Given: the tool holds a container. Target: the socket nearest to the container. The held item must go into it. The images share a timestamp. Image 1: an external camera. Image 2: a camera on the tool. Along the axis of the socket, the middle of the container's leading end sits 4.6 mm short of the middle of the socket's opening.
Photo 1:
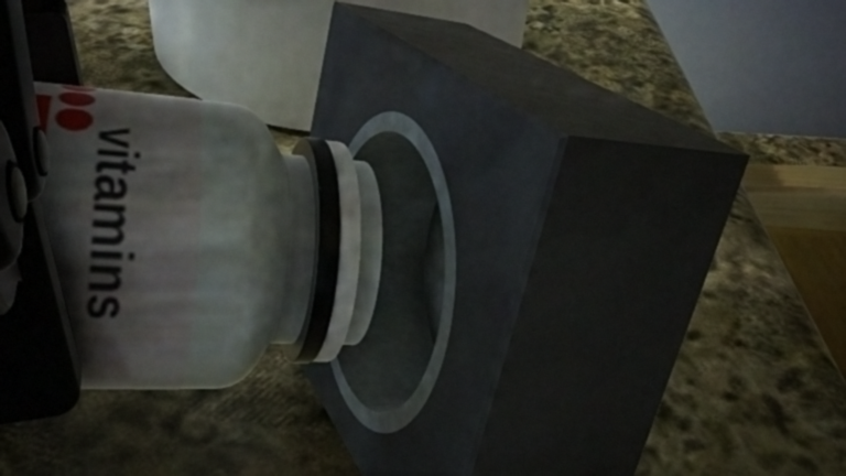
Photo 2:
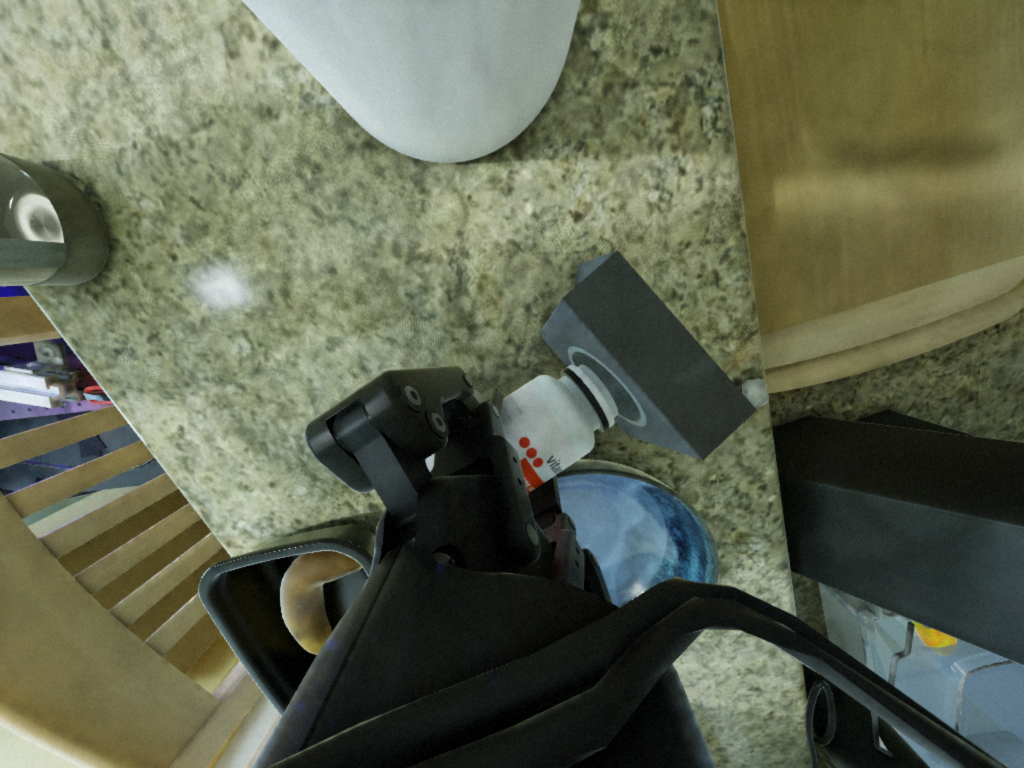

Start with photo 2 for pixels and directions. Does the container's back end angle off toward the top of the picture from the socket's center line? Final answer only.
yes
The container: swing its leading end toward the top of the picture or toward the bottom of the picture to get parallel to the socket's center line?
up
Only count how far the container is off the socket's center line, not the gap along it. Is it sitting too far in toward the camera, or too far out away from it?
Too far in toward the camera
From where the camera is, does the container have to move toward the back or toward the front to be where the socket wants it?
back
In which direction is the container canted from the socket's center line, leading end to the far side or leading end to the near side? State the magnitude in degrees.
1° to the near side
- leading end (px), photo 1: (355, 252)
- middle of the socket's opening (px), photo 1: (377, 271)
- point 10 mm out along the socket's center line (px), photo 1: (327, 269)
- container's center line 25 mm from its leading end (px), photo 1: (218, 245)
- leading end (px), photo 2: (598, 390)
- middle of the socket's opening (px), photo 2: (604, 386)
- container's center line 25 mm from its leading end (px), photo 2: (560, 414)
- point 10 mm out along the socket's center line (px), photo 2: (591, 398)
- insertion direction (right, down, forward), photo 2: [0.75, -0.66, 0.06]
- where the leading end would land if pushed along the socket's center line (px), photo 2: (604, 384)
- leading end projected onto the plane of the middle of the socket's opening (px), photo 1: (378, 253)
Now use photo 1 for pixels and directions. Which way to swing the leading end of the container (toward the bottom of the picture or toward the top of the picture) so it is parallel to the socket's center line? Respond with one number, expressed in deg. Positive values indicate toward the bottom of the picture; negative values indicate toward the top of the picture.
-1
